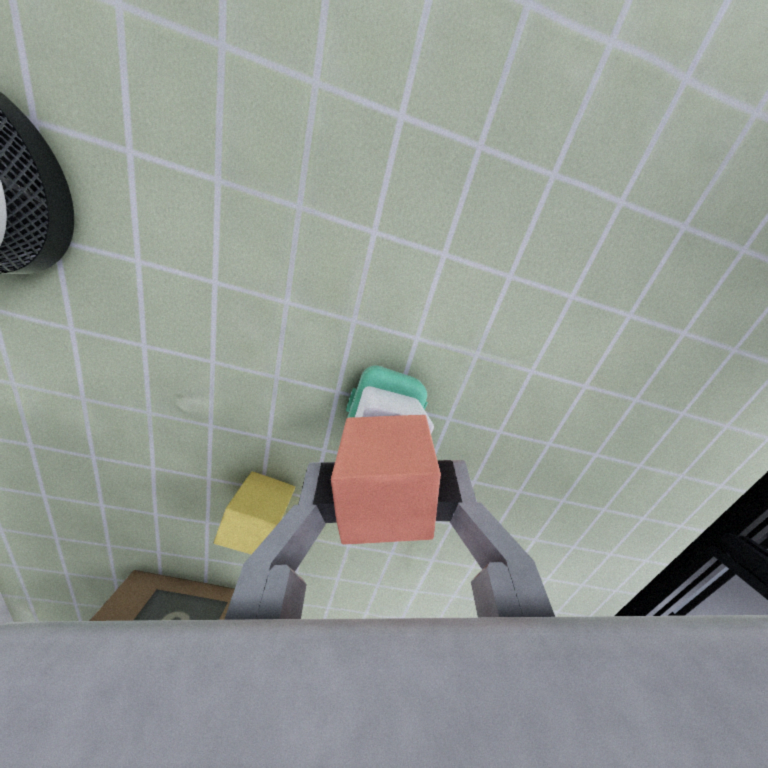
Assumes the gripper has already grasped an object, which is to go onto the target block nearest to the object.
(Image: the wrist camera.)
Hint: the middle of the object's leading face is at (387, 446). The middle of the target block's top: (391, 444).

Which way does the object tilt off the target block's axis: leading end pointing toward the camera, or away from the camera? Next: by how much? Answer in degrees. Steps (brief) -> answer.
If it were straight, the object would be seen about 36° from end-on
It's seen about 42° from end-on
Its back end leans 42 - 36 = 6° away from the camera, so its leading end points toward the camera
So: toward, 6 deg

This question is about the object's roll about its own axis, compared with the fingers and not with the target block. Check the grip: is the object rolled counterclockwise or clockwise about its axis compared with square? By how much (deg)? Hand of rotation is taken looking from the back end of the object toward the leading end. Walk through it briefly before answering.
Across its leading end, its midline runs from (349, 447) to (424, 445)
Square in the fingers, that would run from (349, 447) to (424, 446)
So it's rolled about 0°
So: 0 deg

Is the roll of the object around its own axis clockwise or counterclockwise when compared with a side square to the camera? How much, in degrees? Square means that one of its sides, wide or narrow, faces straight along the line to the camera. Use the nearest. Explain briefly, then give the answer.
Across its leading end, its midline runs from (349, 447) to (424, 445)
Square to the camera, that would run from (350, 448) to (424, 445)
So it's rolled about 1° clockwise
So: clockwise, 1 deg

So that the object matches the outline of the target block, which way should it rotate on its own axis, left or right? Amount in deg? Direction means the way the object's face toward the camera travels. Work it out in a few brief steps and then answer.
Across its leading end, its midline runs from (349, 447) to (424, 445)
Matched to the target block, that would run from (350, 438) to (421, 454)
So it's rolled about 18° left
So: right, 18 deg

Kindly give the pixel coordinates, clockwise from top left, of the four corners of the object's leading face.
(346, 416), (426, 414), (422, 473), (353, 475)

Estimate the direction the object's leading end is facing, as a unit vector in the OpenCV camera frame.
[-0.01, -0.46, 0.89]

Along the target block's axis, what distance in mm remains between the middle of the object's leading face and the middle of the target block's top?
1.9 mm

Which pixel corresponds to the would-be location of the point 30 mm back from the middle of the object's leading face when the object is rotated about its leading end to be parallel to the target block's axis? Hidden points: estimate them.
(390, 498)

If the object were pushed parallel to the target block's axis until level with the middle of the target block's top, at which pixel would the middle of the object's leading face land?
(387, 444)

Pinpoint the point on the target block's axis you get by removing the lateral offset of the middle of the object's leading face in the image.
(391, 446)
